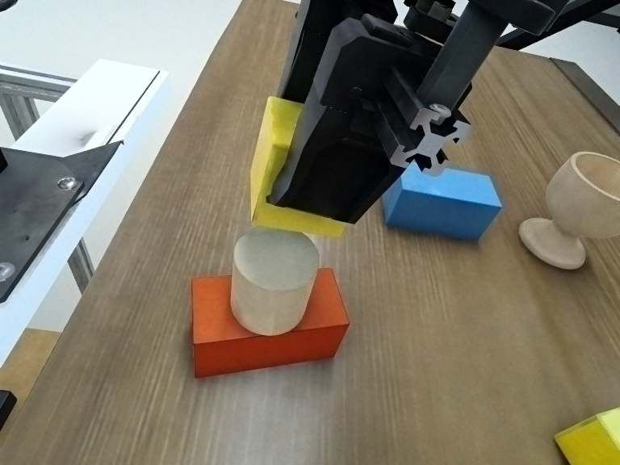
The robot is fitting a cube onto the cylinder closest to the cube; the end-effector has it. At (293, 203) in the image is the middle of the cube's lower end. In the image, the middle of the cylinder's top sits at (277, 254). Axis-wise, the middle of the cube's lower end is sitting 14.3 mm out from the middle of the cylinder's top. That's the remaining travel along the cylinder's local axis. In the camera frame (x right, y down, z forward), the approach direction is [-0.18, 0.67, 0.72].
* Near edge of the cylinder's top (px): (270, 289)
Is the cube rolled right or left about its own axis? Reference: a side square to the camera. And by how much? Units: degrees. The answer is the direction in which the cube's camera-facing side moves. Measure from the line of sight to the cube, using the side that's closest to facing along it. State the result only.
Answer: Right, 17 degrees
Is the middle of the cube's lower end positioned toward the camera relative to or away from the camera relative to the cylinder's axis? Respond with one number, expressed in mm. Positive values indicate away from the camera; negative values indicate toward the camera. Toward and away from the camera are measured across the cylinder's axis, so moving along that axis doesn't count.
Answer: 11.5
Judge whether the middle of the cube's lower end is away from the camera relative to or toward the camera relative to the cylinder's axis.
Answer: Away
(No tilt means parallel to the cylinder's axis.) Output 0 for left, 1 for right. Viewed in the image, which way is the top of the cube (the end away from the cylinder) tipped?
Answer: 1
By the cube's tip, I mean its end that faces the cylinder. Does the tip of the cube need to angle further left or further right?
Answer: Further right
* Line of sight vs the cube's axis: 54 degrees
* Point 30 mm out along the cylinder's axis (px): (289, 188)
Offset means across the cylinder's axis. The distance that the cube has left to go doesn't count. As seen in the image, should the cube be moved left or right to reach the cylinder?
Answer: Left
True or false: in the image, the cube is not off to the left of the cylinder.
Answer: True
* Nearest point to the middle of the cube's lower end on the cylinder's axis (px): (282, 226)
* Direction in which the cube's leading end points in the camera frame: [-0.29, 0.72, 0.63]
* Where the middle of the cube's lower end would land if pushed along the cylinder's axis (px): (287, 231)
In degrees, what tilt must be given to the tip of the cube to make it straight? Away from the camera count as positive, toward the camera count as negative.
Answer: +6°
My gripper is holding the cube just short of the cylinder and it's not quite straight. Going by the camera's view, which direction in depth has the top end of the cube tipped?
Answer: Away from the camera
